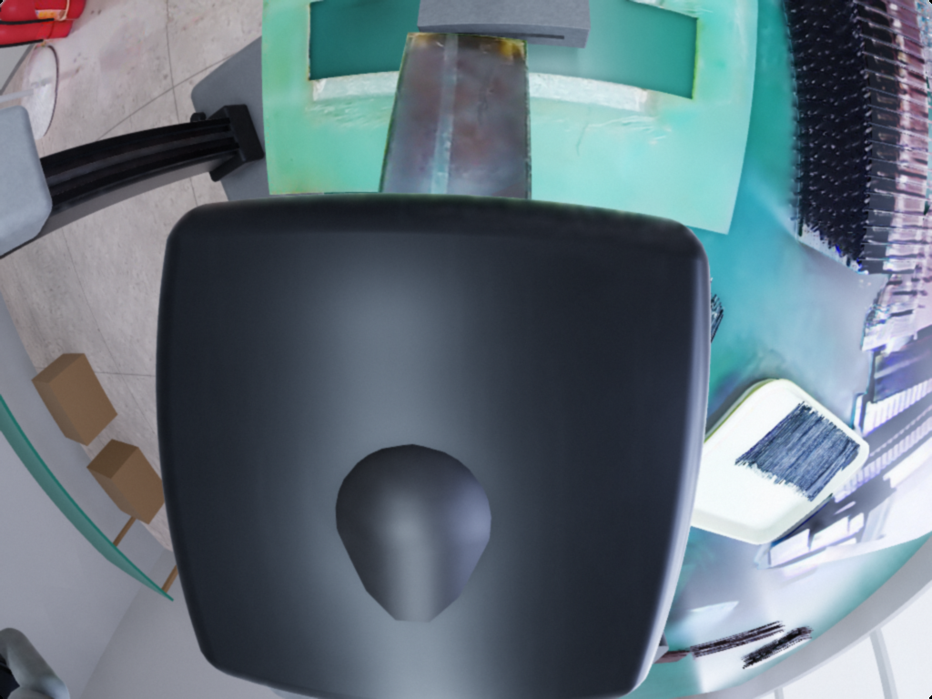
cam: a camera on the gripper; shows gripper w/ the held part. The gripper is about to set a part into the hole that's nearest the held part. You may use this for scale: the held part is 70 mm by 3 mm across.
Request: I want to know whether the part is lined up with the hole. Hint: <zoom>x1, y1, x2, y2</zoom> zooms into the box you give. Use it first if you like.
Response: <zoom>320, 0, 650, 330</zoom>
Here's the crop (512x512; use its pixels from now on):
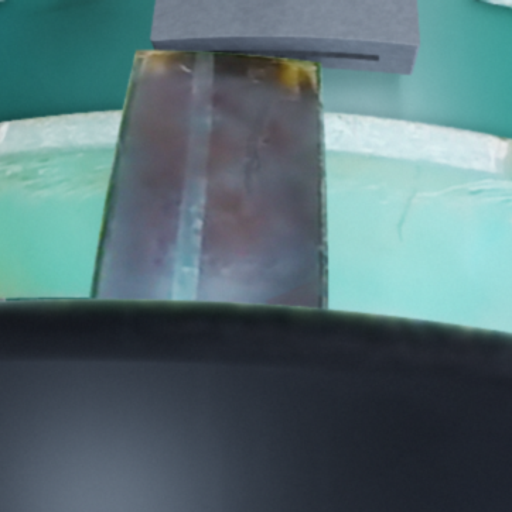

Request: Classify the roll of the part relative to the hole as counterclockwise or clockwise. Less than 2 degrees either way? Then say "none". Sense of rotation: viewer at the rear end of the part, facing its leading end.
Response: clockwise

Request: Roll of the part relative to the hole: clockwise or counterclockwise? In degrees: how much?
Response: clockwise, 9.6 degrees

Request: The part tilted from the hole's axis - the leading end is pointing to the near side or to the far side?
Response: far side

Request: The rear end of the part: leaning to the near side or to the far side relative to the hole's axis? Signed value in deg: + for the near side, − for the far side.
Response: 16.9

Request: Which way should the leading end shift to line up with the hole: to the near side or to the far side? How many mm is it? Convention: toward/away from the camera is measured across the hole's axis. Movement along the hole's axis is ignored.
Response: near side, 3 mm

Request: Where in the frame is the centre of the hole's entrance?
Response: (284, 53)

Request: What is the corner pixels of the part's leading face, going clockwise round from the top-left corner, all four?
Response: (136, 49), (321, 62), (320, 68), (136, 55)

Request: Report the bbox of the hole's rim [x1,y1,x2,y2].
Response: [189, 51, 379, 60]

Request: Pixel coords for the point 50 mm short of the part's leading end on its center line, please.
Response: (221, 142)

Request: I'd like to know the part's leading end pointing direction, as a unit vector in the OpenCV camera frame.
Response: [0.05, -0.99, 0.11]

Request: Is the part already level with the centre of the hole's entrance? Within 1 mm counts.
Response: yes

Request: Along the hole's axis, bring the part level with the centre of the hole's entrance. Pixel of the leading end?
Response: (228, 54)

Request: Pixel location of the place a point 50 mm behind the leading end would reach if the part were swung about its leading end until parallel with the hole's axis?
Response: (221, 164)

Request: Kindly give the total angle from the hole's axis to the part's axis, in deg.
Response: 16.9 degrees
